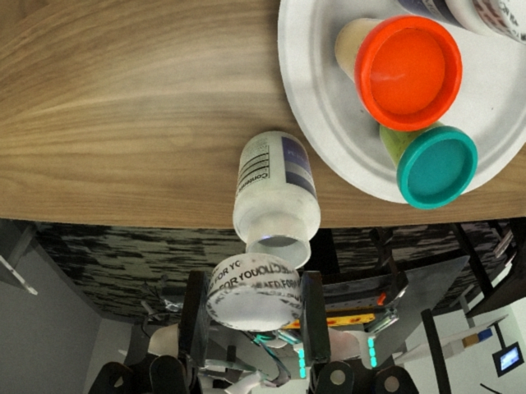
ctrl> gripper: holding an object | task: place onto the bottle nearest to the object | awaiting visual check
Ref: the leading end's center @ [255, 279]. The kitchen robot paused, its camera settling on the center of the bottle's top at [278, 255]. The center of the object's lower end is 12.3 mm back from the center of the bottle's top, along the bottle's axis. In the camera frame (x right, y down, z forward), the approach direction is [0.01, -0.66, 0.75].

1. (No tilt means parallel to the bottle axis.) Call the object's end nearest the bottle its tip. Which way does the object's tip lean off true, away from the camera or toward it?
Away

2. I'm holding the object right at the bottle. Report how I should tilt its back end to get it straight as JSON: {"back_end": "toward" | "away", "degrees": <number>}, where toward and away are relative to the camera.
{"back_end": "away", "degrees": 5}

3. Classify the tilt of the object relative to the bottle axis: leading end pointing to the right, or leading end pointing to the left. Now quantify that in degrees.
1° right

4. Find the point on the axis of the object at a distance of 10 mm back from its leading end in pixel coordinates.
[254, 298]

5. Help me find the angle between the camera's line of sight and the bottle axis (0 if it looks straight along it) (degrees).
55

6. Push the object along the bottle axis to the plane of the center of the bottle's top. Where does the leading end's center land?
[256, 256]
